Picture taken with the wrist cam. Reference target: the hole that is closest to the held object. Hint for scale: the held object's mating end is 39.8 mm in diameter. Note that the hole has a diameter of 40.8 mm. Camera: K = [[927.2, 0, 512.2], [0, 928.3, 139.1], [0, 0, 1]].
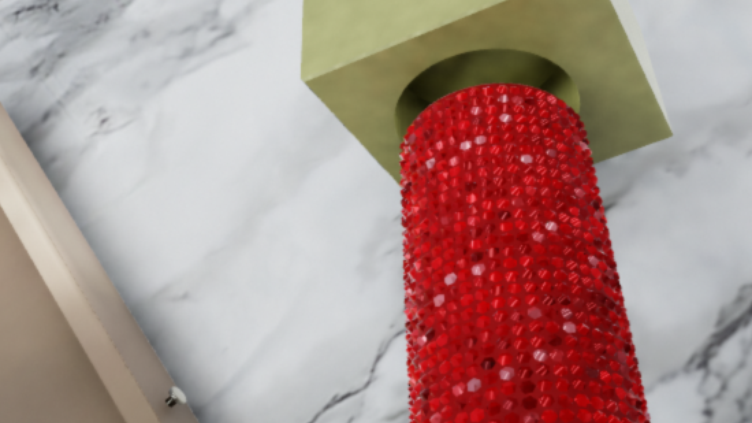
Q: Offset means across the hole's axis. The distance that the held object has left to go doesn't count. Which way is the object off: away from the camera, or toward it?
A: toward
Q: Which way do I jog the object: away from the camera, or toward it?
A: away
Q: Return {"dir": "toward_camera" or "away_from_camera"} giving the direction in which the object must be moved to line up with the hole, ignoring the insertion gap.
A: {"dir": "away_from_camera"}
